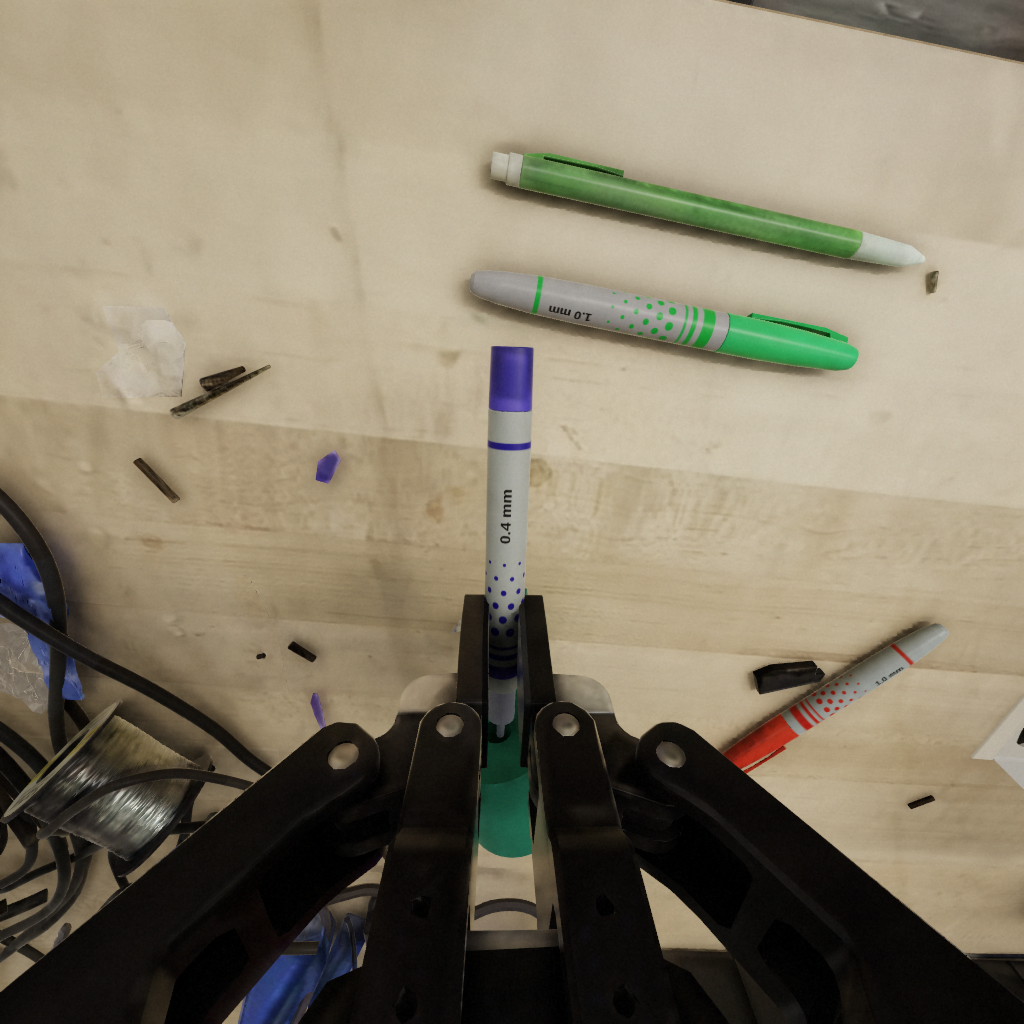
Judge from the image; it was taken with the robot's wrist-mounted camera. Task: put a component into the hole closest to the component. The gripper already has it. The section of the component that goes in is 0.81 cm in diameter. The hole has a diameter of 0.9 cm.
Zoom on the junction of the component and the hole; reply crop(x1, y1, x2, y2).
crop(430, 660, 550, 780)
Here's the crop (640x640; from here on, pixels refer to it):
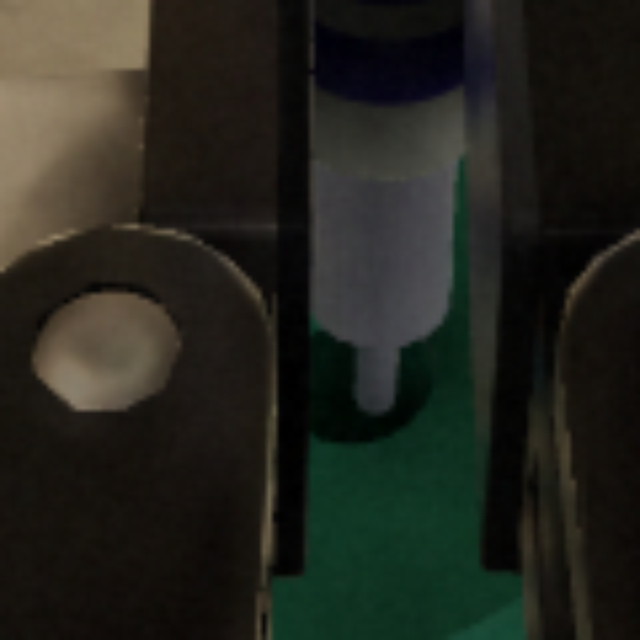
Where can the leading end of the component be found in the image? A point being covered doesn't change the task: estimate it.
(375, 408)
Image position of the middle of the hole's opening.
(361, 376)
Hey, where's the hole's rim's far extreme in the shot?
(345, 315)
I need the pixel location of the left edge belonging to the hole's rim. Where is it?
(287, 401)
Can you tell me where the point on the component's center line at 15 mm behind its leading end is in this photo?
(381, 196)
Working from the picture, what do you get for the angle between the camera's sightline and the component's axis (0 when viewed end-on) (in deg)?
45.0
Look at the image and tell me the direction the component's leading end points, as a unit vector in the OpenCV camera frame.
[-0.03, 0.94, 0.33]
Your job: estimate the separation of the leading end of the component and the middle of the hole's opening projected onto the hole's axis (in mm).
0.9
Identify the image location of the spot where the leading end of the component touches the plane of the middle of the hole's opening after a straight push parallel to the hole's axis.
(377, 418)
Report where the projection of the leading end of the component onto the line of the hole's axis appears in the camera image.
(358, 366)
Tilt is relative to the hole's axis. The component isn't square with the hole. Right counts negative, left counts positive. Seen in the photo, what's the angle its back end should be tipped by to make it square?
12.8°
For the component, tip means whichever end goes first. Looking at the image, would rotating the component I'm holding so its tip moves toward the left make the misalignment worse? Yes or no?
Yes
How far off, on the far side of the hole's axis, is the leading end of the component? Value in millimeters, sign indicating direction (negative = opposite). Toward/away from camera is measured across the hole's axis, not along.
-3.1
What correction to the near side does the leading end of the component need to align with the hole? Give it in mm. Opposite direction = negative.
-3.1
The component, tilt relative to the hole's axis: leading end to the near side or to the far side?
near side
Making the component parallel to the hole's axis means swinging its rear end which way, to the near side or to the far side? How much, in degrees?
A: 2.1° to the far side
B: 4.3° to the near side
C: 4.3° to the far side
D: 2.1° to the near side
B
